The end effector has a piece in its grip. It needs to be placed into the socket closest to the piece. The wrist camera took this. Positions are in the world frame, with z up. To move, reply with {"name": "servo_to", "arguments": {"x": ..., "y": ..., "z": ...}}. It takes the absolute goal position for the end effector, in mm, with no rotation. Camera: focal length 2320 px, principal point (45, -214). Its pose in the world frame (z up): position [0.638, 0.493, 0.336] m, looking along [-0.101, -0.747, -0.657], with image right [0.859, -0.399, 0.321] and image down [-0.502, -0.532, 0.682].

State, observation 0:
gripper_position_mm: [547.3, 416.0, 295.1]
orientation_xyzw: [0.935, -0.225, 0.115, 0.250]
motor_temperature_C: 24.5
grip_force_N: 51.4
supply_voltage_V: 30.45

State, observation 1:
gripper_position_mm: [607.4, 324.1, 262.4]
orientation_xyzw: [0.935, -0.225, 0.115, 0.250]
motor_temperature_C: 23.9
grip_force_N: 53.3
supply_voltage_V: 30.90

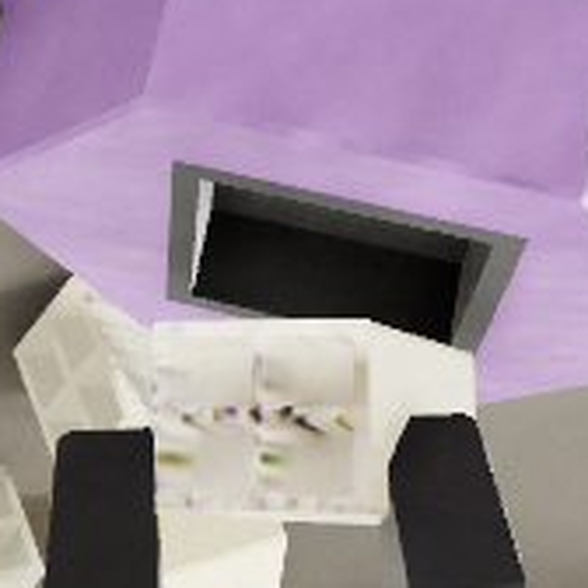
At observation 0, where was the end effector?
[547.3, 416.0, 295.1]

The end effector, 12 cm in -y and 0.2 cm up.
{"name": "servo_to", "arguments": {"x": 607.4, "y": 204.1, "z": 264.4}}

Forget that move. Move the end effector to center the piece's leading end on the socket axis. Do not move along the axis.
{"name": "servo_to", "arguments": {"x": 607.2, "y": 323.6, "z": 262.3}}
